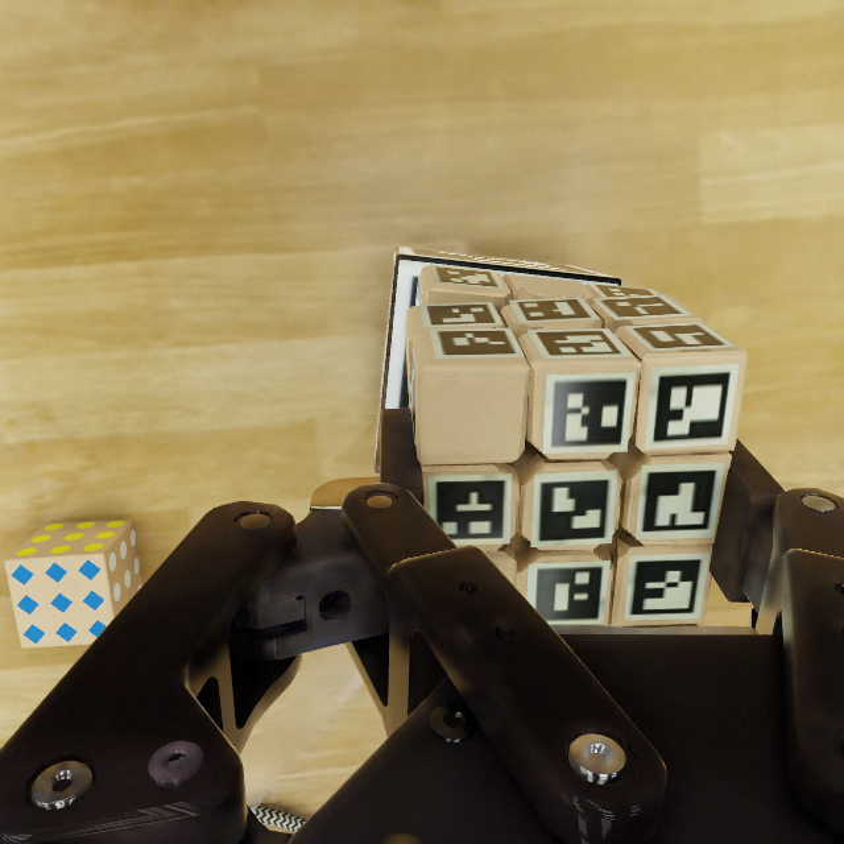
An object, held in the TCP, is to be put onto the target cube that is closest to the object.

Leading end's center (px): [524, 389]
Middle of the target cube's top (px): [495, 378]
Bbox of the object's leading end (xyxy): [396, 262, 666, 499]
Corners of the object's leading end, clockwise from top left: [420, 262], [666, 288], [614, 499], [396, 480]
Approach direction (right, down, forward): [-0.04, -0.25, 0.97]
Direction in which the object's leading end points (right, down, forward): [-0.02, -0.42, 0.91]
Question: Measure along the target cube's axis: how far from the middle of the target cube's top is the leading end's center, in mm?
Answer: Hard to tell when looking along the axis: about 0 to 12 mm. A side view would settle it.
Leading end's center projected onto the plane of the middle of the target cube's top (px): [518, 382]
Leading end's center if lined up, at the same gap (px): [499, 385]
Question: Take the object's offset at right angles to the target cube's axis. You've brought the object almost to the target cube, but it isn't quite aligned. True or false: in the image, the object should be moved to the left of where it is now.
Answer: True
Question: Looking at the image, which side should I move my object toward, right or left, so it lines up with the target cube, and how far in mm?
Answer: Left, 5.9 mm
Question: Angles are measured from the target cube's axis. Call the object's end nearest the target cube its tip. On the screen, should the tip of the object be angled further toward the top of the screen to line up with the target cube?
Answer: No
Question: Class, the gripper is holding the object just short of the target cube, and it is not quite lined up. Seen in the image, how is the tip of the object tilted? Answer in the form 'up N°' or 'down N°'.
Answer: up 11°
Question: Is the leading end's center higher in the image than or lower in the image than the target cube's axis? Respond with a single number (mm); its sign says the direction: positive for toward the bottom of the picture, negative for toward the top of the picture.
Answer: 0.9
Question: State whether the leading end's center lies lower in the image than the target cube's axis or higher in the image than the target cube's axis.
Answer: Lower
